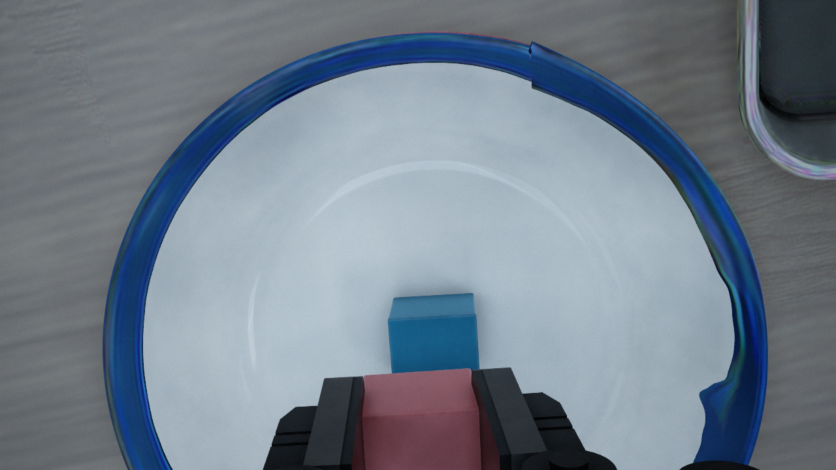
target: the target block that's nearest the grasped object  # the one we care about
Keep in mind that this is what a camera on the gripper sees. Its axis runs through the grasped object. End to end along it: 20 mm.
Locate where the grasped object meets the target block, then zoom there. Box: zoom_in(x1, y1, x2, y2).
zoom_in(320, 240, 550, 470)
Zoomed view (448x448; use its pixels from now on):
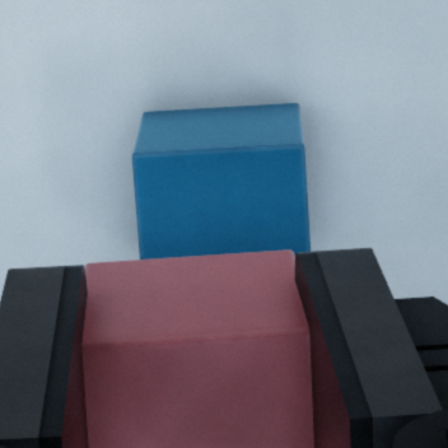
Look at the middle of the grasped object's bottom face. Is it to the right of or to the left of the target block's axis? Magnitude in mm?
2 mm left
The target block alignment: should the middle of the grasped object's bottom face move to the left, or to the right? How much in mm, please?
2 mm right
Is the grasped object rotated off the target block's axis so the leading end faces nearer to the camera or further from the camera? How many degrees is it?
0.2° nearer
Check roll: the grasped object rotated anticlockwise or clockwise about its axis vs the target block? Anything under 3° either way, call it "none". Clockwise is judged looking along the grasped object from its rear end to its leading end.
none
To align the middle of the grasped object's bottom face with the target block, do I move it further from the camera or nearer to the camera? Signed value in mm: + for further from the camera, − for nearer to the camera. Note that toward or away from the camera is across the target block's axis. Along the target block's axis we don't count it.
-1
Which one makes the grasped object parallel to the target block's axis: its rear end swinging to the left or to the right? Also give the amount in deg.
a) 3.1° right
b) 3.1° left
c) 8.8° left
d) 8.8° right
b
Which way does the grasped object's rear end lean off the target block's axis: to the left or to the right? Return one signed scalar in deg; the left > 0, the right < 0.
-3.1
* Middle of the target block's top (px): [223, 232]
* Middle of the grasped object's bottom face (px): [195, 351]
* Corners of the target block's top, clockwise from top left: [130, 153], [305, 143], [315, 310], [143, 320]
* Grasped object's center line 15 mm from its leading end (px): [199, 418]
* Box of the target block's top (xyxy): [130, 143, 315, 320]
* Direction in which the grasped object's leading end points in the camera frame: [-0.02, -0.19, 0.98]
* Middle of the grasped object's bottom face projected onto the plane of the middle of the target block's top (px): [204, 239]
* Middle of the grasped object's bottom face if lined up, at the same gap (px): [218, 343]
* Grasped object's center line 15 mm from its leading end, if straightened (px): [190, 417]
